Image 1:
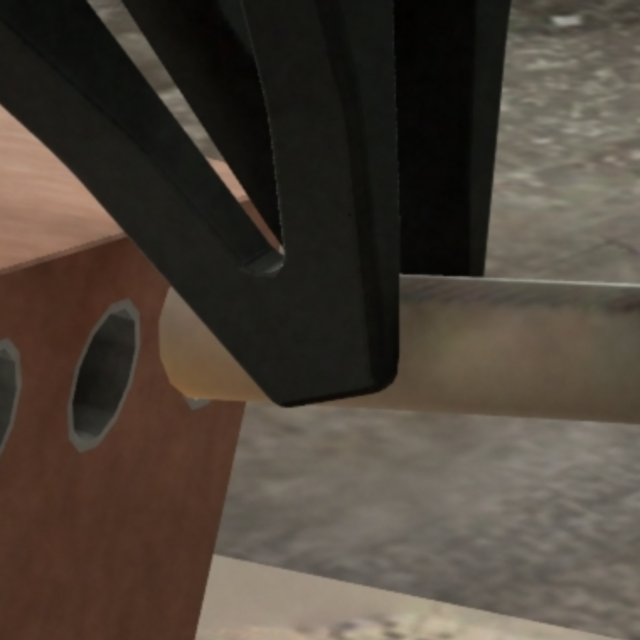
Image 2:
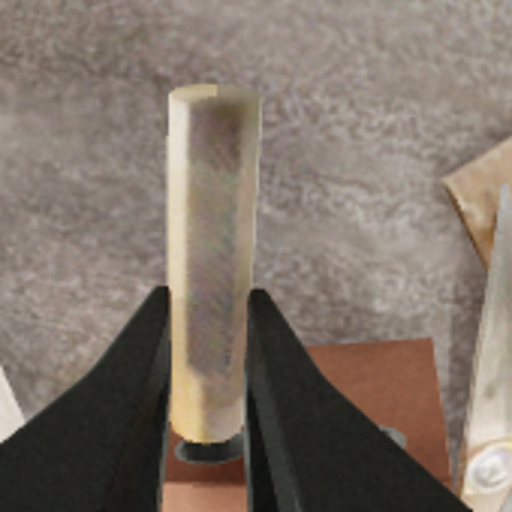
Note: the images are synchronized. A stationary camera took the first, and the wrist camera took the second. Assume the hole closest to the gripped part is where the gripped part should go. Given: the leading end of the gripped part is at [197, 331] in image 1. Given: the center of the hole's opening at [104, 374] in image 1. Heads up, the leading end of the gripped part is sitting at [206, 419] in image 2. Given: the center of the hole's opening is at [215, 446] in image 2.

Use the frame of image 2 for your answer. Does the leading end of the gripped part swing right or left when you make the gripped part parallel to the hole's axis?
Right
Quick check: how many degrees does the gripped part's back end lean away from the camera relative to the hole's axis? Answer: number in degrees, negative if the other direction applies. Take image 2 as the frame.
-18
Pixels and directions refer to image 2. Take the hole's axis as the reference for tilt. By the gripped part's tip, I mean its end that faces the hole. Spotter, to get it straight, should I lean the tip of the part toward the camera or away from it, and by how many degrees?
Toward the camera, 18°
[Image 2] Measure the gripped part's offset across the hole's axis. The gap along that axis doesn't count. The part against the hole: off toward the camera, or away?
toward the camera
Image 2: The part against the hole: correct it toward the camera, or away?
away
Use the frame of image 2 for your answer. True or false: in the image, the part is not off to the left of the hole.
False
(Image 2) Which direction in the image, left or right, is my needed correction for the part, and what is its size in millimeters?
Right, 0.8 mm
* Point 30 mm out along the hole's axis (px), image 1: [365, 455]
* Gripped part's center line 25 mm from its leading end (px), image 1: [400, 341]
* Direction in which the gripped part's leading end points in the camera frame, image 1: [-0.79, -0.06, 0.61]
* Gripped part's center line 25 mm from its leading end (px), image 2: [208, 309]
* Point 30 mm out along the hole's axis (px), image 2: [195, 307]
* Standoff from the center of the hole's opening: 0.98 cm
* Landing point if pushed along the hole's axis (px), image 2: [213, 464]
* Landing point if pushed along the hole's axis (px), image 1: [112, 305]
